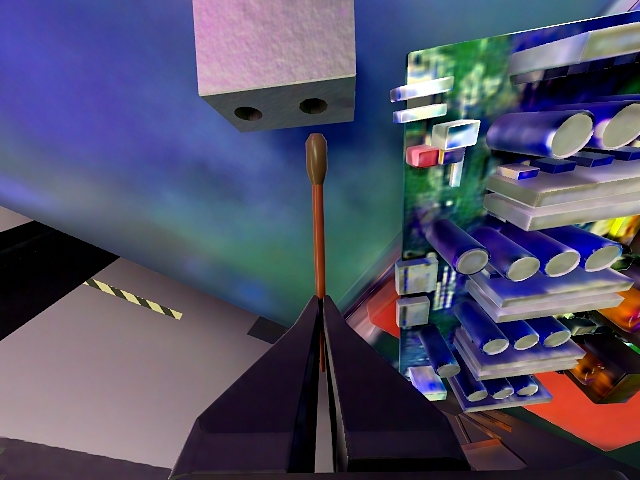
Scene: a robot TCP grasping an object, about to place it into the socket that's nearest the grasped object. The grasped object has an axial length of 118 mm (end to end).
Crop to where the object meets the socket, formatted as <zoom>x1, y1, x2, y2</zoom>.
<zoom>220, 60, 390, 230</zoom>
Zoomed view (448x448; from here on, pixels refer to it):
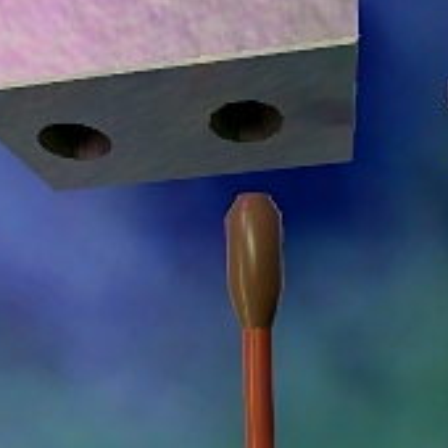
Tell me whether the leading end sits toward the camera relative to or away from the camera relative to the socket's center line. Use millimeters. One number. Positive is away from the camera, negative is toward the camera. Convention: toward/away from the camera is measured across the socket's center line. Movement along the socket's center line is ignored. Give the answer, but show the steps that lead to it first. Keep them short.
Leading end at (252, 196), socket at (246, 122)
Gap along the axis ≈ 12.4 mm
Pushed straight in, it lands at (249, 114)
Its miss has a component of 8.4 px toward the camera
Scale that way ≈ 3.56 px/mm
Offset = 8.4 / 3.56 = 2.4 mm
Answer: -2.4
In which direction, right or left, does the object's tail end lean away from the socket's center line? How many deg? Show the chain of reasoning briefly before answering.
Leading end at (252, 196)
30 mm back along its center line: (258, 389)
If it were straight, that would be at (260, 389)
The difference has a component of 2.0 px left
At about 6.1 px/mm, that's 2.0 / 6.1 = 0.3 mm
Its tail end leans asin(0.3 / 30) = 1° that way, so its leading end points right
Answer: 1 deg left
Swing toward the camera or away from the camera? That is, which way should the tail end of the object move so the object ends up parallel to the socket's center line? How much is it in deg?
12 deg toward
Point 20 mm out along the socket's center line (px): (251, 250)
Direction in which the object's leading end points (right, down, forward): [-0.03, -0.97, -0.25]
